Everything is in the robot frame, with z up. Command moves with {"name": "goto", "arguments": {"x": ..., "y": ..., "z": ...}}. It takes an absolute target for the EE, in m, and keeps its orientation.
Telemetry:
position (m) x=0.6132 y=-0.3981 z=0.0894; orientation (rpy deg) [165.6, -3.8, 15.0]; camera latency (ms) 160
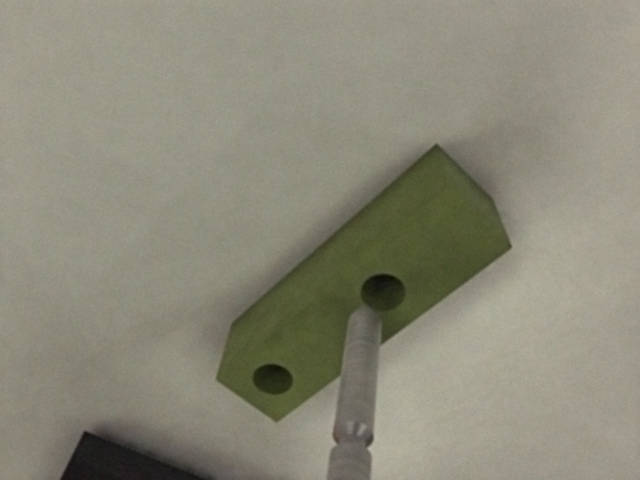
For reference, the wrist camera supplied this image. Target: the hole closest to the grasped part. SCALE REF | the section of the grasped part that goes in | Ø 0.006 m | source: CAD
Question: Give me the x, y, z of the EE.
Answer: x=0.6132 y=-0.3981 z=0.0894
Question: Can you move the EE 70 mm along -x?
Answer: {"name": "goto", "arguments": {"x": 0.5432, "y": -0.3981, "z": 0.0894}}
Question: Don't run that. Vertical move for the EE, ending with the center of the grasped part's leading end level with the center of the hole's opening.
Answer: {"name": "goto", "arguments": {"x": 0.6132, "y": -0.3981, "z": 0.0827}}
